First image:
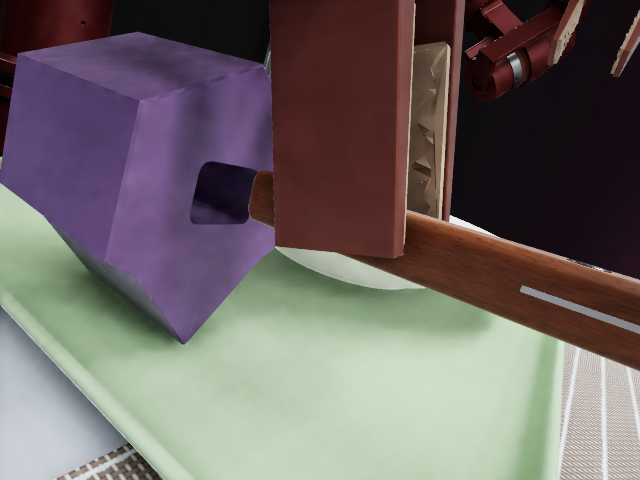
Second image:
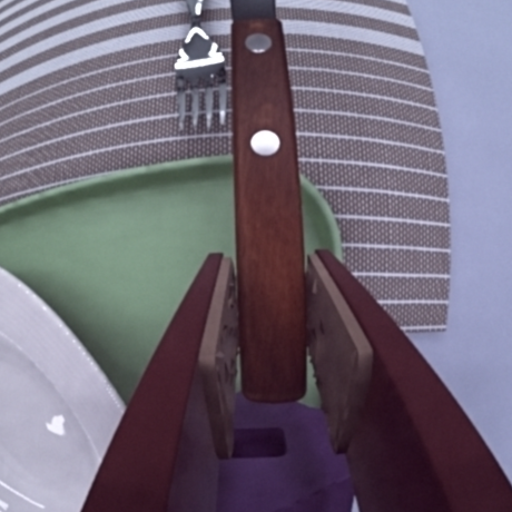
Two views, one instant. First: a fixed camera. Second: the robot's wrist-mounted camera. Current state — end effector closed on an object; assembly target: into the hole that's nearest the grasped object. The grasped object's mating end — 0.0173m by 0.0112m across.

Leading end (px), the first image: (267, 194)
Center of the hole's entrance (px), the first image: (227, 195)
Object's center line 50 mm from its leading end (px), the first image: (489, 272)
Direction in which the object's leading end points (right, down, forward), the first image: [-0.80, -0.32, 0.50]
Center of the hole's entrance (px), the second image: (250, 442)
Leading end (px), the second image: (273, 397)
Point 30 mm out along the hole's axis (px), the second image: (242, 353)
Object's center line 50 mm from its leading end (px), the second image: (268, 201)
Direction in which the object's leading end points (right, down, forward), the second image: [0.05, 0.96, 0.26]
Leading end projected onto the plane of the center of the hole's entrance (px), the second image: (276, 453)
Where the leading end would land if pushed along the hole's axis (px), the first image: (211, 168)

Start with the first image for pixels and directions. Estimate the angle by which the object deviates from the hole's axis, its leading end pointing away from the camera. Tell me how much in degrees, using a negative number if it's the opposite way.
3

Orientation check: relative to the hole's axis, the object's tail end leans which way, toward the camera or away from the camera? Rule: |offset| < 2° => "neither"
Toward

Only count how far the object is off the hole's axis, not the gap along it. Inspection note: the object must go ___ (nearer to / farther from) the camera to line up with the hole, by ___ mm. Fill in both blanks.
Farther from, 9.4 mm

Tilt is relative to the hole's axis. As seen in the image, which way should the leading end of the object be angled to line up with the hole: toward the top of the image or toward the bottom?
top

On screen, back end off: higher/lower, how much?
Higher, 4°

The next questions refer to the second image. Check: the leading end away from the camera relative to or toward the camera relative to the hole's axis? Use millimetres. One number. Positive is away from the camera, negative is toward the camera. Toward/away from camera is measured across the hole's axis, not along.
-7.2

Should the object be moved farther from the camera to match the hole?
Yes

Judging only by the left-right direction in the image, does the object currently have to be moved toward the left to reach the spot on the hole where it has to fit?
Yes

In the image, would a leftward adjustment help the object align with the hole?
Yes

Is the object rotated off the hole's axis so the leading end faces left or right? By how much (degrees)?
Left, 1°

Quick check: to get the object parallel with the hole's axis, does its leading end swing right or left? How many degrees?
Right, 1°
